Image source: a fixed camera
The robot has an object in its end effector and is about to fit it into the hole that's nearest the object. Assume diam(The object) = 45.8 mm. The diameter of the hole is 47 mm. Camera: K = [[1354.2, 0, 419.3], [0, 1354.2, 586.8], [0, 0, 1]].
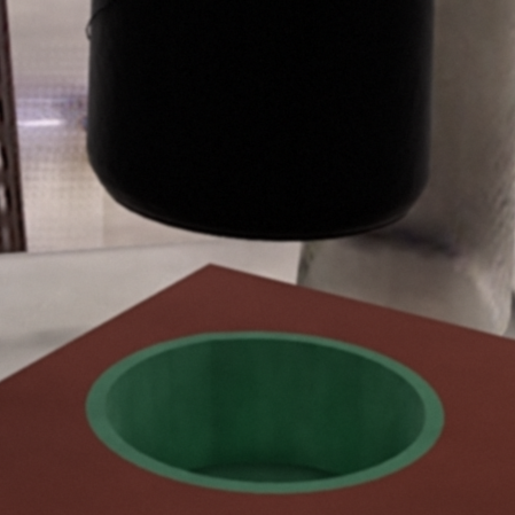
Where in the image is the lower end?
(260, 189)

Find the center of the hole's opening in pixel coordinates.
(267, 403)

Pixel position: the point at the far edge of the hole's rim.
(267, 337)

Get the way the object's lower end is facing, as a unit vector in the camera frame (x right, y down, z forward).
[-0.10, 0.83, 0.55]

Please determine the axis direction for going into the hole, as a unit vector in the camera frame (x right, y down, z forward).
[-0.08, 0.83, 0.56]

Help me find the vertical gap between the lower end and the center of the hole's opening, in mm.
31.2 mm

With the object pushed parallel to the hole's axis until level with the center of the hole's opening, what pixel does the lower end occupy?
(257, 396)

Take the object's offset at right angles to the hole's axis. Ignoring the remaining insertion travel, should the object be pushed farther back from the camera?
No.
